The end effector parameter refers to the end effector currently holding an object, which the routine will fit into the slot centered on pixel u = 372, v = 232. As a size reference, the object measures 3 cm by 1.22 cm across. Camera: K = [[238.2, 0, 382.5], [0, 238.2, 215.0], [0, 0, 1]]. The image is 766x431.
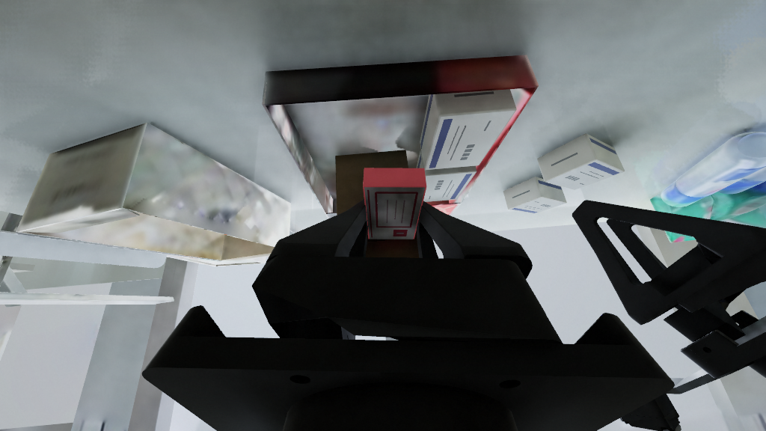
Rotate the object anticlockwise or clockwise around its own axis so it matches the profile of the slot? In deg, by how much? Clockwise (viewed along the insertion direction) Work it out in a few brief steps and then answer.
Across its leading end, its midline runs from (368, 231) to (413, 231)
Matched to the slot, that would run from (368, 232) to (413, 229)
So it's rolled about 5° clockwise
Answer: 5 degrees anticlockwise
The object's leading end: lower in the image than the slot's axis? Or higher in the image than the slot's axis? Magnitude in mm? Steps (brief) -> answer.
Leading end at (391, 231), slot at (372, 232)
Gap along the axis ≈ 4.4 mm
Pushed straight in, it lands at (391, 232)
Its miss has a component of 0.7 px toward the bottom of the picture
Scale that way ≈ 1.41 px/mm
Offset = 0.7 / 1.41 = 0.5 mm
Answer: 0.5 mm lower
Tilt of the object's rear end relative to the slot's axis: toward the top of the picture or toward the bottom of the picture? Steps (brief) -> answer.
Leading end at (391, 231)
50 mm back along its center line: (394, 181)
If it were straight, that would be at (392, 203)
The difference has a component of 23.6 px toward the top of the picture
At about 1.9 px/mm, that's 23.6 / 1.9 = 12.4 mm
Its rear end leans asin(12.4 / 50) = 14° that way, so its leading end points toward the bottom of the picture
Answer: up
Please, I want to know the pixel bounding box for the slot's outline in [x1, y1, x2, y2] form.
[350, 221, 396, 243]
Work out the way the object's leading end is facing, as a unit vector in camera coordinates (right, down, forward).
[0.00, 0.55, 0.84]
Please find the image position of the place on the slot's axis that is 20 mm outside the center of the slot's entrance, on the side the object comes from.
(371, 223)
